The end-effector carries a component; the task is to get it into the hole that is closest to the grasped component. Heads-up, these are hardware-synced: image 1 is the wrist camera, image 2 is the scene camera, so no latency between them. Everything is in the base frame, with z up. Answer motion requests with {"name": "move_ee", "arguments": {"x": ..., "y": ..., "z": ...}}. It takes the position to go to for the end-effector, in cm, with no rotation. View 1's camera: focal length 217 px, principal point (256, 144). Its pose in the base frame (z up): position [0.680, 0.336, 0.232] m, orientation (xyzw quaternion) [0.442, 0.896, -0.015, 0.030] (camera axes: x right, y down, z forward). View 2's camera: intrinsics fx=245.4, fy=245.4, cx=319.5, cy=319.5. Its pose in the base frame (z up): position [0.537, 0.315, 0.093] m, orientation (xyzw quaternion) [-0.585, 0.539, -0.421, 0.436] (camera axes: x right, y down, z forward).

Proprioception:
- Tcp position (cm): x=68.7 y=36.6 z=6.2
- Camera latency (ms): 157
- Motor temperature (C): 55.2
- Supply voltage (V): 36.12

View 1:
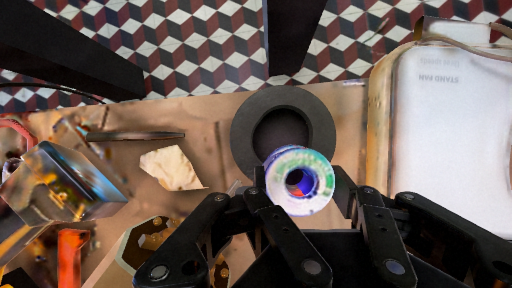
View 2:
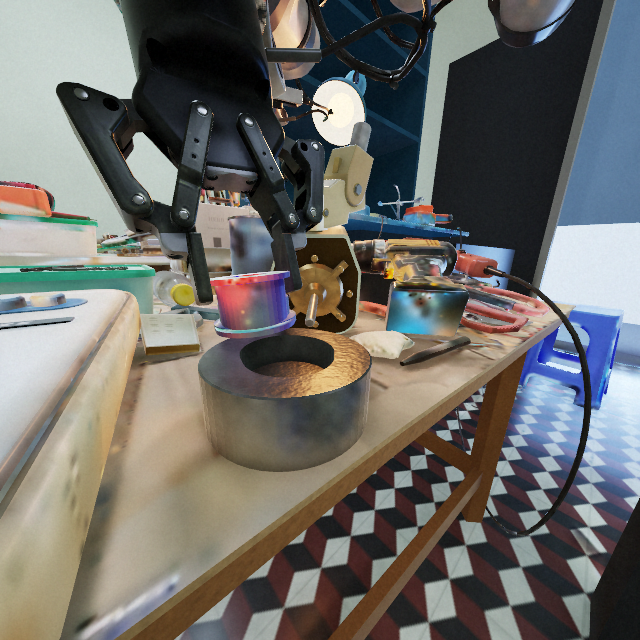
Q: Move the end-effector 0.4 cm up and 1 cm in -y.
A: {"name": "move_ee", "arguments": {"x": 68.7, "y": 35.6, "z": 6.6}}

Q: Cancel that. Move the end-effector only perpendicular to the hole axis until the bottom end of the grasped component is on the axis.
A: {"name": "move_ee", "arguments": {"x": 66.3, "y": 34.0, "z": 6.2}}
